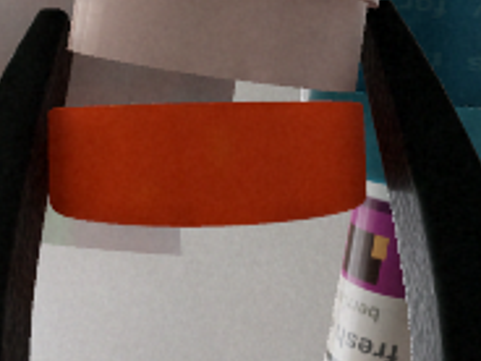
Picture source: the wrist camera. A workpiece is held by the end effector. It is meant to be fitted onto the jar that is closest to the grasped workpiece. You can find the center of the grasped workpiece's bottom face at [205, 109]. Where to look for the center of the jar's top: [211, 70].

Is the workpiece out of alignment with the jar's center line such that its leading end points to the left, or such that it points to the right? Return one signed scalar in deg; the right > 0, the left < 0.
-10
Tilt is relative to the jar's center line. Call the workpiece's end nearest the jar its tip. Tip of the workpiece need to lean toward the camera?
Yes
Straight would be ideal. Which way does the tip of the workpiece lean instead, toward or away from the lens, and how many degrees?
Away from the lens, 7°
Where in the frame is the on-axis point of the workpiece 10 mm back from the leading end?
[207, 166]
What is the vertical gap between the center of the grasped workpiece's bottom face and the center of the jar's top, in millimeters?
7.0
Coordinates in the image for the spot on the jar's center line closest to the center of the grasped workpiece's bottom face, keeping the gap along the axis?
[205, 110]
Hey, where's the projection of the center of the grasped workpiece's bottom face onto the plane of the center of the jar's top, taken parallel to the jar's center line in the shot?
[211, 70]
